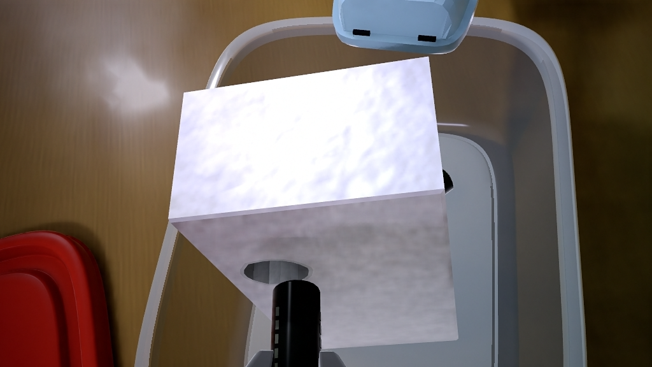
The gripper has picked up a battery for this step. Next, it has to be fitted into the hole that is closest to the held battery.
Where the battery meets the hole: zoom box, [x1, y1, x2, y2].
[220, 167, 420, 367]
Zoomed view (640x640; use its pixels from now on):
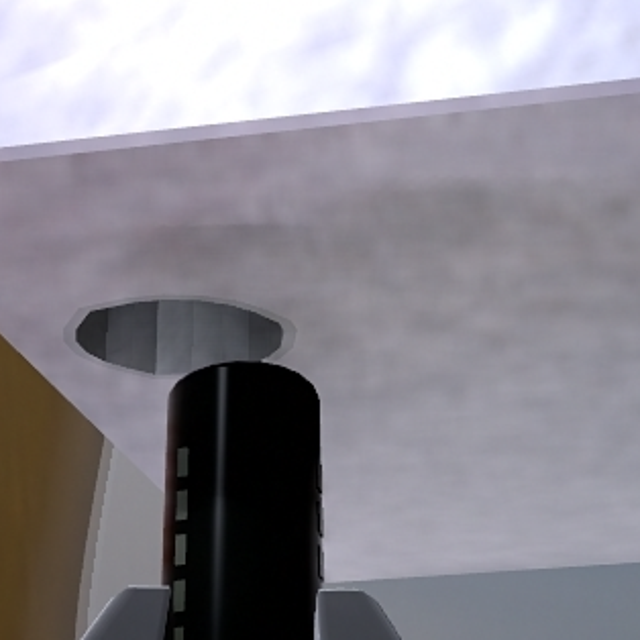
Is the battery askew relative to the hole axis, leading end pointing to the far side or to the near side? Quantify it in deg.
10° to the far side
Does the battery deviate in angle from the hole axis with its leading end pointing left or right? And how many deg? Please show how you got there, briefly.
Leading end at [243, 379]
10 mm back along its center line: [242, 514]
If it were straight, that would be at [242, 524]
The difference has a component of 0.1 px right
At about 15.36 px/mm, that's 0.1 / 15.36 = 0.0 mm
Its back end leans asin(0.0 / 10) = 0° that way
Answer: 0°
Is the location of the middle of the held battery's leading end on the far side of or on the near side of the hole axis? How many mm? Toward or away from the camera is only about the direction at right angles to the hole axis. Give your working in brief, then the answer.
Leading end at [243, 379], hole at [177, 338]
Gap along the axis ≈ 5.8 mm
Pushed straight in, it lands at [244, 299]
Its miss has a component of 39.9 px to the near side
Scale that way ≈ 5.12 px/mm
Offset = 39.9 / 5.12 = 7.8 mm
Answer: 7.8 mm to the near side
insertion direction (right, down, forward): [-0.01, -0.88, 0.48]
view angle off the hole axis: 69°
